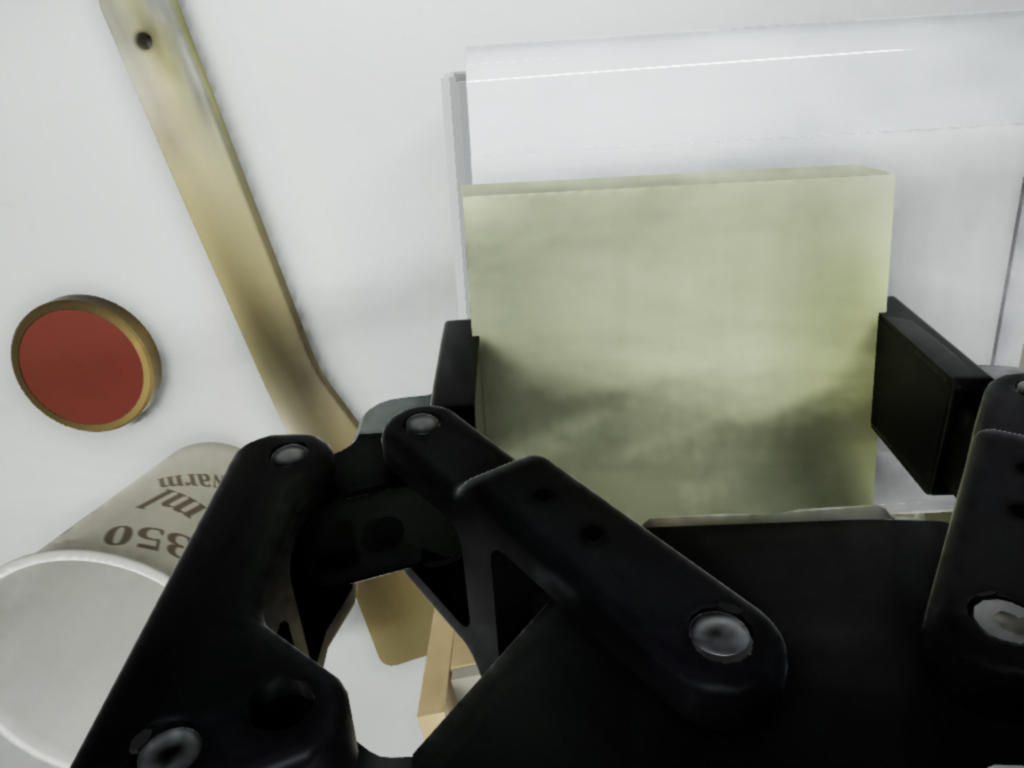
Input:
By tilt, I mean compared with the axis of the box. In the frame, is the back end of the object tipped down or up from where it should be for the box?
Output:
up
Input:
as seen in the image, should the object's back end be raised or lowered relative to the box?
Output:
it should be lowered.
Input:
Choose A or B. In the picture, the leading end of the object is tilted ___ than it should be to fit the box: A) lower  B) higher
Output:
A
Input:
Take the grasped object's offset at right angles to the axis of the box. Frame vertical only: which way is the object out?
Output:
Toward the bottom
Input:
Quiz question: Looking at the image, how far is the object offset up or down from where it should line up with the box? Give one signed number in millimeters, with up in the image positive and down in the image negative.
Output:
-7.4 mm
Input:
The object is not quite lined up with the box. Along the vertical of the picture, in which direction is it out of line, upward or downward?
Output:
Downward
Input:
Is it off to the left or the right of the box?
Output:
left
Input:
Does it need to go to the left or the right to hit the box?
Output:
right
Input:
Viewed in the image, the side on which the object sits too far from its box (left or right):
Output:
Left
